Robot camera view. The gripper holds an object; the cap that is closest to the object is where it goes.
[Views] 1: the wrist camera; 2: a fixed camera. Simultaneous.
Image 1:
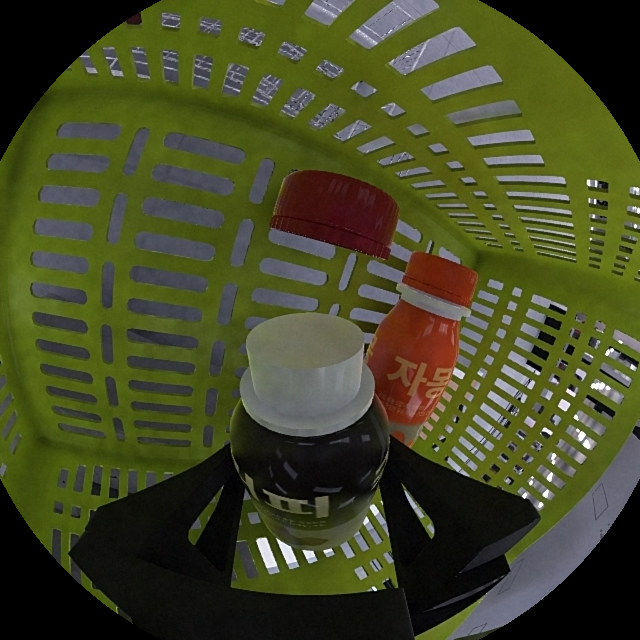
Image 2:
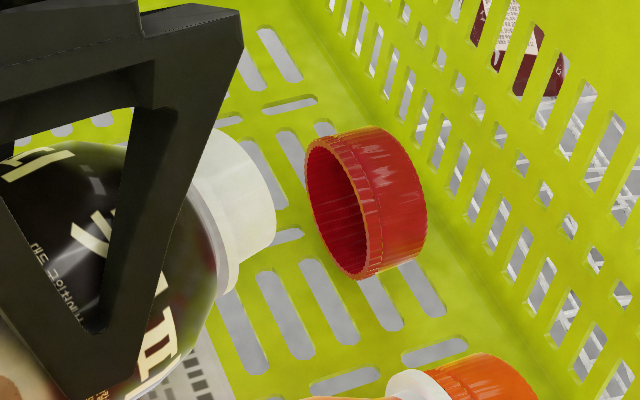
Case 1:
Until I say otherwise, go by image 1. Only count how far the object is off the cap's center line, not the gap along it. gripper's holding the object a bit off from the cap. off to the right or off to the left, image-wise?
to the right
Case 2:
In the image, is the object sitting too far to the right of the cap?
Yes
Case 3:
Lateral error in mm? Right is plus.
1 mm
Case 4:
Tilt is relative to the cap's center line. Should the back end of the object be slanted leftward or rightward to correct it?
It should be slanted leftward.
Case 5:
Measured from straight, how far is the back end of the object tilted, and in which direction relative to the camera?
6.9°, away from the camera
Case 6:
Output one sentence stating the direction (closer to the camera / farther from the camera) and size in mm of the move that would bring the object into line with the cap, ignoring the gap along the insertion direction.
Move it 14 mm farther from the camera.
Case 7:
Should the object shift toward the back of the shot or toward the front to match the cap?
Toward the back
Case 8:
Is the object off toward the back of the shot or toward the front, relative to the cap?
Toward the front
